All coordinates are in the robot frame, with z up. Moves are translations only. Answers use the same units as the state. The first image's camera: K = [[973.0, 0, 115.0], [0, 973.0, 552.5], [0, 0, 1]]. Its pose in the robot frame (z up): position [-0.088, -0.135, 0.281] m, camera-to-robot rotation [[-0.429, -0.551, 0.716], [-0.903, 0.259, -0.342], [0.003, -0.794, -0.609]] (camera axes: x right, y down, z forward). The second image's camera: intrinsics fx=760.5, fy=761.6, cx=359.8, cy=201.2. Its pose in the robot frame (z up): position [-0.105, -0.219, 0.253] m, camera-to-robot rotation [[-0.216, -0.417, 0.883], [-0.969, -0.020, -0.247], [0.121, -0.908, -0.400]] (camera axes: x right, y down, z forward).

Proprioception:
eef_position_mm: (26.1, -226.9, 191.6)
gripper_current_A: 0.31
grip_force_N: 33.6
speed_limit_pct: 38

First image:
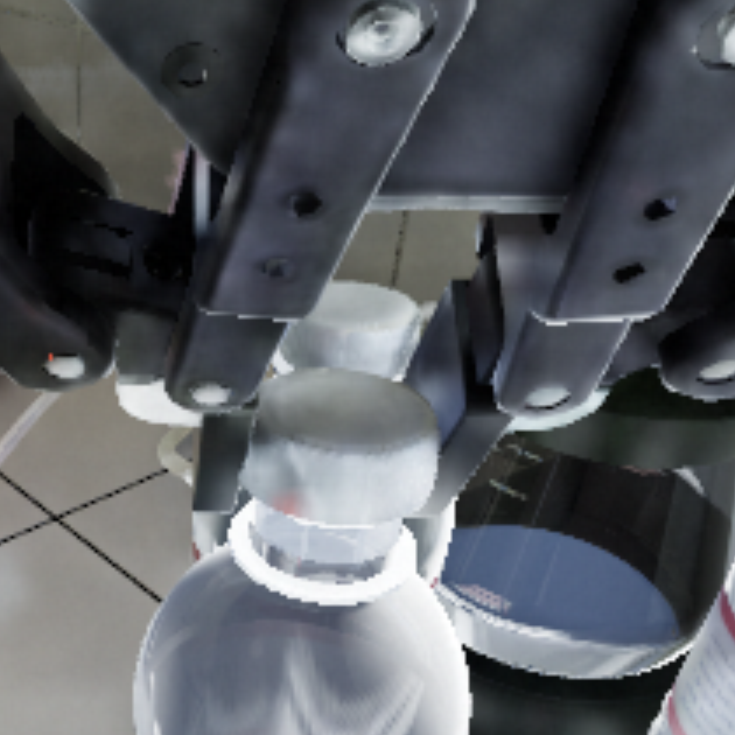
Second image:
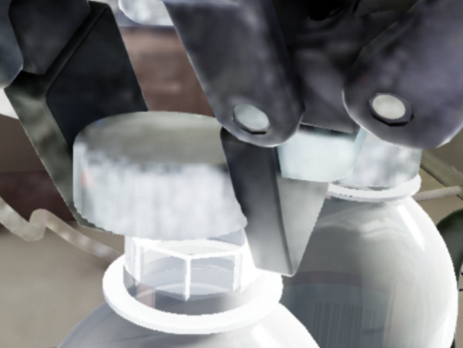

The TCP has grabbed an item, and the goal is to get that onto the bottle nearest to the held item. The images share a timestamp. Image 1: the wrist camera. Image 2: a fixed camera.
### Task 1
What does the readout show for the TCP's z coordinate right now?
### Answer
191.6 mm

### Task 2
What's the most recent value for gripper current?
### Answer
0.31 A

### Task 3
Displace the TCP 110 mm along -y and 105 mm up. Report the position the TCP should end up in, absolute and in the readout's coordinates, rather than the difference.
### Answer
(26.1, -336.9, 296.6)
